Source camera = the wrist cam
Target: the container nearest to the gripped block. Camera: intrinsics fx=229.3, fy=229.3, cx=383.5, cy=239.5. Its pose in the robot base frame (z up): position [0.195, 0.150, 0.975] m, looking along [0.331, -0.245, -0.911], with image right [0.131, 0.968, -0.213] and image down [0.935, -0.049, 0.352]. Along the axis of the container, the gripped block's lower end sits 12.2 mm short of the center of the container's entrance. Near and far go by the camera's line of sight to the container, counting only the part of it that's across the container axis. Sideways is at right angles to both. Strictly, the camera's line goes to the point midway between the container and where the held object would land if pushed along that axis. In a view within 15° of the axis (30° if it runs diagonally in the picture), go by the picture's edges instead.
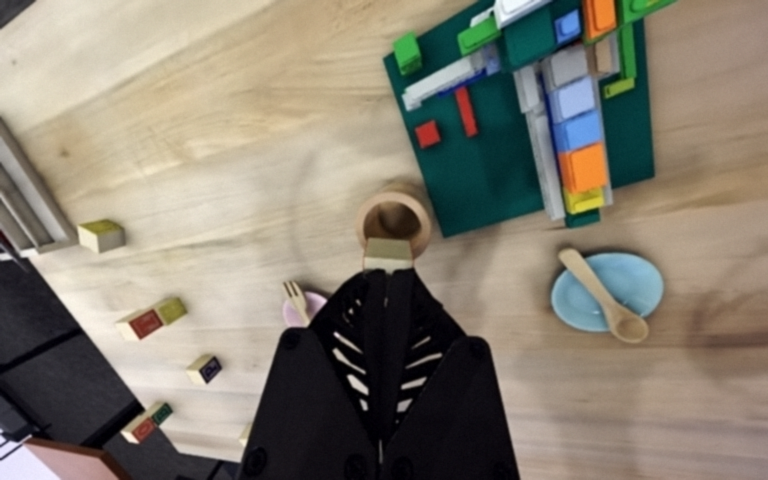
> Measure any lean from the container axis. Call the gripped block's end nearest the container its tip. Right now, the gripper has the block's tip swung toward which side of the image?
Left
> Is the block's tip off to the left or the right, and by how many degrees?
The left, 11°
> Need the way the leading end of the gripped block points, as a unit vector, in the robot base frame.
[-0.08, -0.18, -0.98]
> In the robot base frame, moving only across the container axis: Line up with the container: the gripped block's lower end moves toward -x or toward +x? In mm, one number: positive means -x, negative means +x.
+16.0
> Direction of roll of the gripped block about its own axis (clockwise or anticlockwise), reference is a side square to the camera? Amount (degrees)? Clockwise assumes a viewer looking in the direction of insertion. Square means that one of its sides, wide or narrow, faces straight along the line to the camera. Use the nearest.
Clockwise, 3°
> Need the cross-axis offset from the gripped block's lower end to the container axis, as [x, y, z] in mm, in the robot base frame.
[-16.0, 2.7, 0.0]
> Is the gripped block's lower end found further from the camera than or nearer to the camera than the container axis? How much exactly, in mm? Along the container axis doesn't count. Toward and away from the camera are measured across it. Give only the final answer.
Further, 14.9 mm
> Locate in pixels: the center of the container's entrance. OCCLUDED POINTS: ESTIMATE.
(391, 230)
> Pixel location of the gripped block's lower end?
(387, 257)
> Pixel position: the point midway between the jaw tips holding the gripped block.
(387, 266)
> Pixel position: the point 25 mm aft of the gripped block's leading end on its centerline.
(386, 276)
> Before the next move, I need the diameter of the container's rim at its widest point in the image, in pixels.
59 px
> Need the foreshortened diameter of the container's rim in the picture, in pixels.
55 px
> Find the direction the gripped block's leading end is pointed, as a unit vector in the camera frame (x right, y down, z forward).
[0.03, -0.42, 0.91]
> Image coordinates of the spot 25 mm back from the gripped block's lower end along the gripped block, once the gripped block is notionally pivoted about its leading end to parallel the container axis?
(379, 273)
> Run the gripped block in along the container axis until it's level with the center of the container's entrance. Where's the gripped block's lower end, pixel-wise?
(390, 250)
